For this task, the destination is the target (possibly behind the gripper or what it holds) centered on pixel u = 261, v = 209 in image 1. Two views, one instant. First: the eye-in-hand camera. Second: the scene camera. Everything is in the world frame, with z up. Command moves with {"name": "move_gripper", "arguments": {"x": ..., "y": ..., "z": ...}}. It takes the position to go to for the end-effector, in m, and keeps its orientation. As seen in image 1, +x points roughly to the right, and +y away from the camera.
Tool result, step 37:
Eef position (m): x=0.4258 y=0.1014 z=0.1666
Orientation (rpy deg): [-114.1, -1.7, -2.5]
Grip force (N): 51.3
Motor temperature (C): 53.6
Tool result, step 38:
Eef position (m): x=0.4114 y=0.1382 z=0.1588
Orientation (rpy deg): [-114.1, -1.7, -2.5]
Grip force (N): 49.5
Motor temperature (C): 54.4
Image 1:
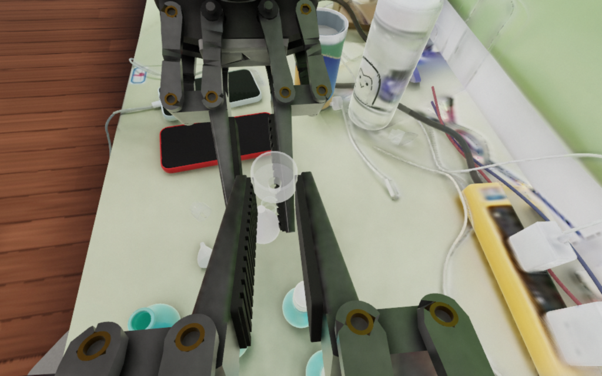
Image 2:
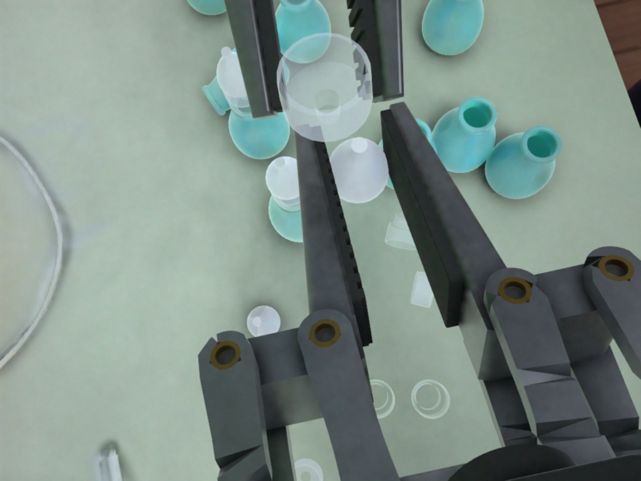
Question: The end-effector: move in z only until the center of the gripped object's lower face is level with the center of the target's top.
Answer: {"name": "move_gripper", "arguments": {"x": 0.4114, "y": 0.1382, "z": 0.1379}}
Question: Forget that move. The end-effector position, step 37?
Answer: x=0.4258 y=0.1014 z=0.1666
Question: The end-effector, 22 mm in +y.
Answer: {"name": "move_gripper", "arguments": {"x": 0.4114, "y": 0.1602, "z": 0.1588}}
